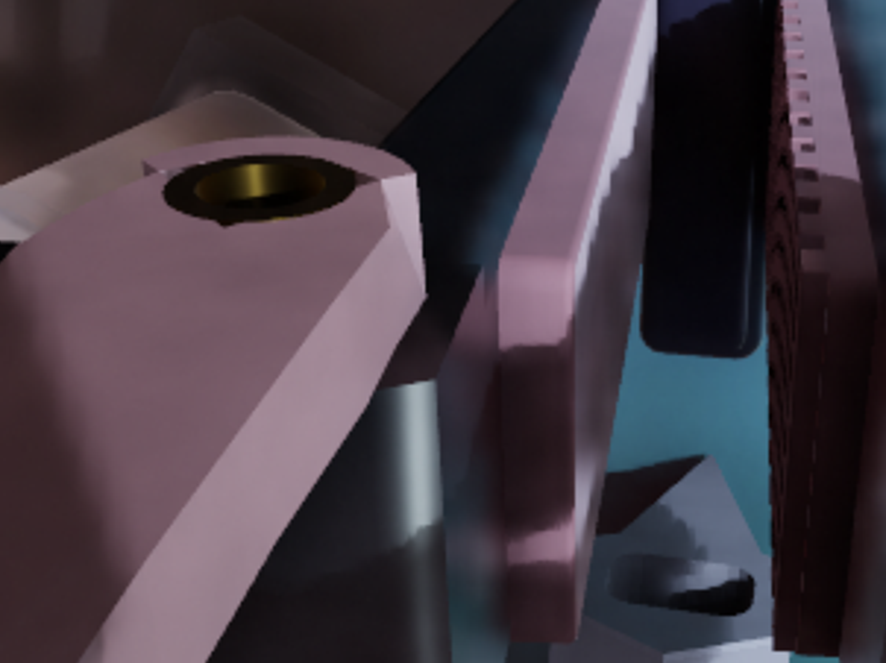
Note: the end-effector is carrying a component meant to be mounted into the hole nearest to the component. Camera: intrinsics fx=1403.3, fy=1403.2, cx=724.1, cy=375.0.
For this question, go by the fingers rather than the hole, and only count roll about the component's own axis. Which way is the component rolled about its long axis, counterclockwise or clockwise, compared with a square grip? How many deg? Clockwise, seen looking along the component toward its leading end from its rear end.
clockwise, 11°
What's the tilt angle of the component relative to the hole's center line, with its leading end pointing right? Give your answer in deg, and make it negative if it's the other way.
4
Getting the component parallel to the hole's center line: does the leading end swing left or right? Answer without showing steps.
left
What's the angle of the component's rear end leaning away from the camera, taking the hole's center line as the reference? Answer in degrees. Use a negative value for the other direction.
10
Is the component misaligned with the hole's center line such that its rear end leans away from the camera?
yes
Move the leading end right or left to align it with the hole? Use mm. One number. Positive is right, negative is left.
0.4
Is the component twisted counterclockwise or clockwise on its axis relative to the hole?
clockwise
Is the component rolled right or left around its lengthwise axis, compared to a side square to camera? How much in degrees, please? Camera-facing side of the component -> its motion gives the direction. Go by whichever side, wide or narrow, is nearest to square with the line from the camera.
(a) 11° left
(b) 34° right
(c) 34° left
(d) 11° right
a
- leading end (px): [701, 354]
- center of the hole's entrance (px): [680, 583]
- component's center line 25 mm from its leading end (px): [716, 39]
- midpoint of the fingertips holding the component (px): [712, 97]
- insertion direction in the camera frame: [-0.11, 0.93, 0.36]
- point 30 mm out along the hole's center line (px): [718, 254]
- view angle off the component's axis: 79°
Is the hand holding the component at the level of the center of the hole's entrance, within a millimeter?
no
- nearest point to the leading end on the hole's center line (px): [706, 353]
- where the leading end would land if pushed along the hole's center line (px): [675, 585]
